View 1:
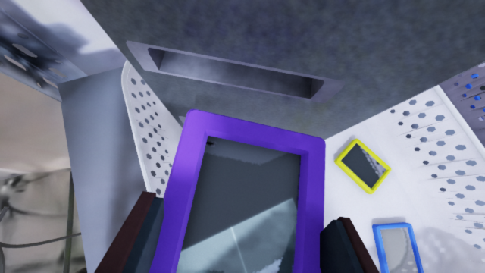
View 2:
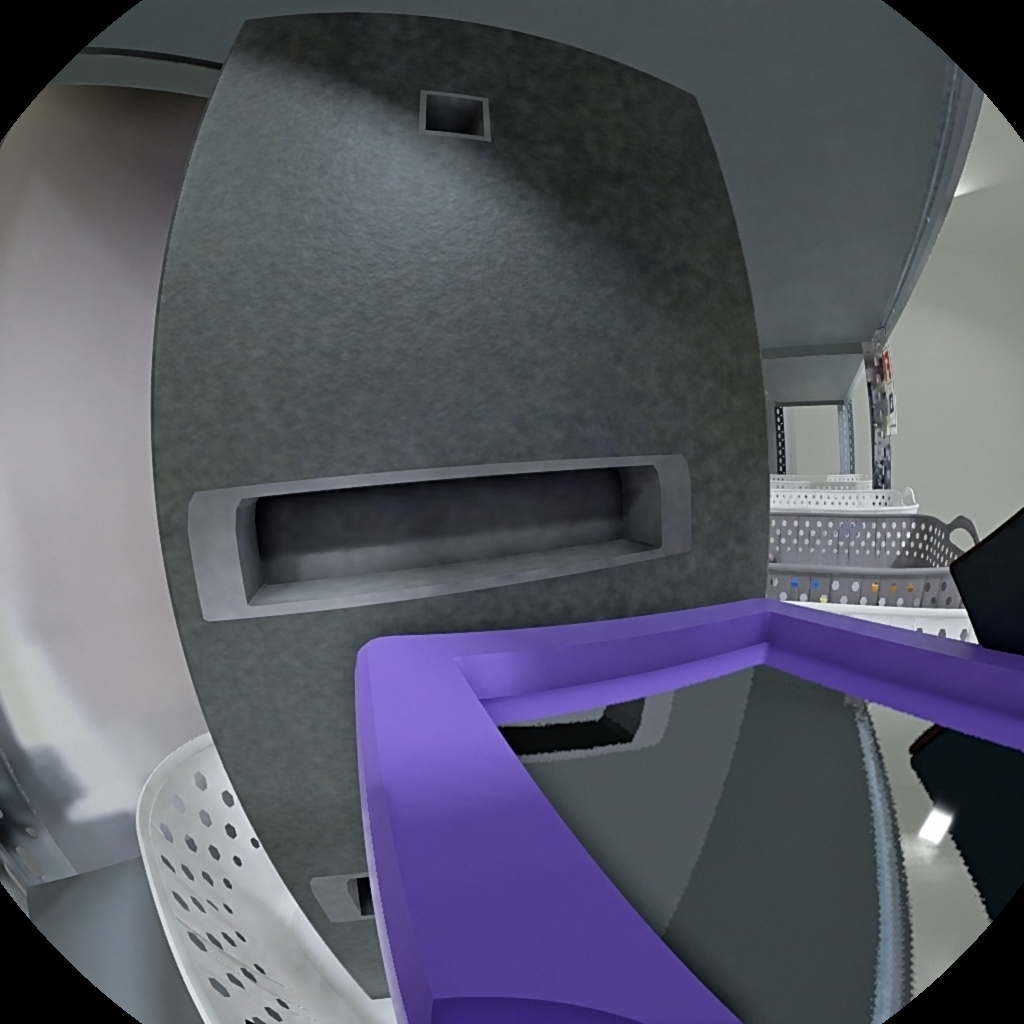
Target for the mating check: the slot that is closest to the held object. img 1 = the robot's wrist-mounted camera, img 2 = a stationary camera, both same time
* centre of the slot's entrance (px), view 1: [236, 75]
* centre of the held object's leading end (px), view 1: [257, 126]
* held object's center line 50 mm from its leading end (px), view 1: [242, 232]
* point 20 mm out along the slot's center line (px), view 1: [227, 118]
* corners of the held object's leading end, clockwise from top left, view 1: [188, 105], [327, 137], [312, 144], [190, 116]
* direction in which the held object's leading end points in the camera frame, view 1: [0.16, -0.94, 0.31]
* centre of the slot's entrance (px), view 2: [474, 528]
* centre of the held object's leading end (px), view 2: [607, 662]
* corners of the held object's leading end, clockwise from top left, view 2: [356, 632], [760, 594], [751, 664], [364, 733]
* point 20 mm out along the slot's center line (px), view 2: [521, 550]
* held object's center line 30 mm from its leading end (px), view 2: [763, 752]
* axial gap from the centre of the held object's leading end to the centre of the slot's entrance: 14.6 mm
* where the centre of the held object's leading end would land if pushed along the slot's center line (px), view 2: [563, 631]
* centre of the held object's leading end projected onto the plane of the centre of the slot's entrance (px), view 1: [261, 101]

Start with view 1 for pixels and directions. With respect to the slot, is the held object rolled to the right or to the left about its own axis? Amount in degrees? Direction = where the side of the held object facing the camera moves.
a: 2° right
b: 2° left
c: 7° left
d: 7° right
d

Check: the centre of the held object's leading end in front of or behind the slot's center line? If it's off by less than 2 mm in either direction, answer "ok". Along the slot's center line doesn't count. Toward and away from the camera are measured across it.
behind

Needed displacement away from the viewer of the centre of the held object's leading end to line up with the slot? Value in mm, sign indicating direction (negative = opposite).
-20.3

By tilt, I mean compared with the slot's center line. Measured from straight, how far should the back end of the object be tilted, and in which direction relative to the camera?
3°, away from the camera

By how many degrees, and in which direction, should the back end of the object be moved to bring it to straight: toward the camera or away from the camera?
3°, away from the camera

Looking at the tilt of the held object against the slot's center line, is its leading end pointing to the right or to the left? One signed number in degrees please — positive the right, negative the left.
0

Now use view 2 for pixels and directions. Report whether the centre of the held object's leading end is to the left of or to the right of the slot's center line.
right

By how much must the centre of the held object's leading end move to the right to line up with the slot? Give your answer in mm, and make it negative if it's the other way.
-15.9

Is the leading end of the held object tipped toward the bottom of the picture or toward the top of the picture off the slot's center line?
down

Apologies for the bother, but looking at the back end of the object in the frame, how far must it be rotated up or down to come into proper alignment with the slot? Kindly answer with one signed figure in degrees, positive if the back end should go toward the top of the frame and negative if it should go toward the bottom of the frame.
-3°

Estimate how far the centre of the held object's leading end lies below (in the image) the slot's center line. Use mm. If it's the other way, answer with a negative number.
+18.9
